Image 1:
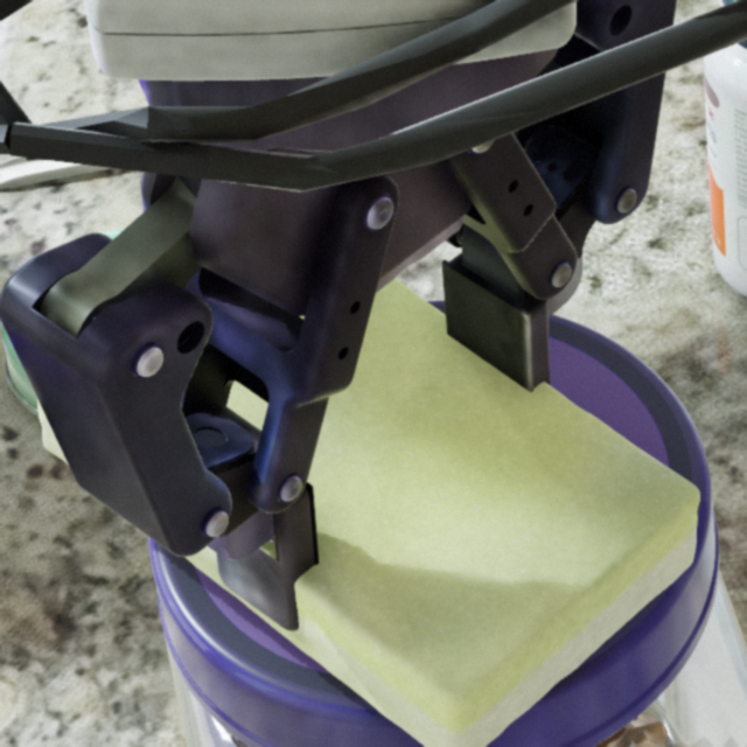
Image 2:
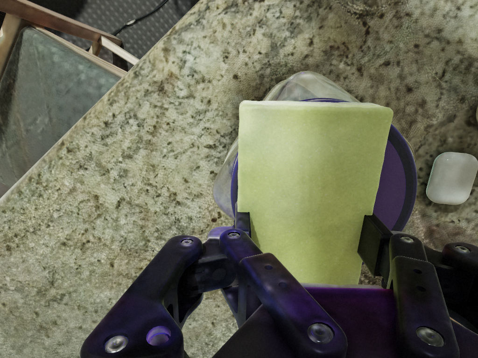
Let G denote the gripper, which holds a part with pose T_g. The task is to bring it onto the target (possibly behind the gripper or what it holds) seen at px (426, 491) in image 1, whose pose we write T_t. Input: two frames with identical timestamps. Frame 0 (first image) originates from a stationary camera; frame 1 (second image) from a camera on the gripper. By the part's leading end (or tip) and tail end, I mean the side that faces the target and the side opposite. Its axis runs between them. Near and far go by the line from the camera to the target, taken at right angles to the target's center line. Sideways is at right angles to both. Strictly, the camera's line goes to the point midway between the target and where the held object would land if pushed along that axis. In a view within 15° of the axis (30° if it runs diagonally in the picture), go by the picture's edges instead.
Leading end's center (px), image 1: (362, 501)
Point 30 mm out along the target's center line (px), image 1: (410, 388)
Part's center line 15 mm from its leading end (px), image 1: (360, 451)
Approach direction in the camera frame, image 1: [0.11, 0.70, 0.71]
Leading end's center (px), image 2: (297, 203)
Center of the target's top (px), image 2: (322, 196)
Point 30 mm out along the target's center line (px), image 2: (335, 215)
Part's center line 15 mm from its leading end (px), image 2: (302, 216)
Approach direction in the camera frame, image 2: [0.05, -0.27, 0.96]
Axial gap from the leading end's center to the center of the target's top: 12 mm
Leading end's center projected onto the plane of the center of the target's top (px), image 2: (294, 196)
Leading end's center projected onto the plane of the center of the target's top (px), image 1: (369, 543)
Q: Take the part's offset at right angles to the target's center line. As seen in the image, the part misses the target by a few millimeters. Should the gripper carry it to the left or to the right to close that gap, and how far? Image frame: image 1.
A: To the right, 13 mm
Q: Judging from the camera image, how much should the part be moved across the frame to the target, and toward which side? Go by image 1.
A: 13 mm toward the right
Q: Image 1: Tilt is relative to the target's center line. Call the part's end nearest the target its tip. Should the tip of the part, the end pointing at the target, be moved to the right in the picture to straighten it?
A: Yes
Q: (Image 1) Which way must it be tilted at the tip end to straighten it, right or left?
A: right
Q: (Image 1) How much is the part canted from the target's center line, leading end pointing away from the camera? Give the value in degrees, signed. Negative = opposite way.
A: 3
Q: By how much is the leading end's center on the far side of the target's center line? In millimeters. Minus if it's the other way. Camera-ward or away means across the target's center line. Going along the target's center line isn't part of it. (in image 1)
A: -11
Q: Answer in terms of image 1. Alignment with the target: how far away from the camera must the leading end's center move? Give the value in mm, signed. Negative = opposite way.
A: 11
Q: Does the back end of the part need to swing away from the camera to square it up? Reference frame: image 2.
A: No
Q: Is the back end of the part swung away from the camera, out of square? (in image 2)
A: Yes
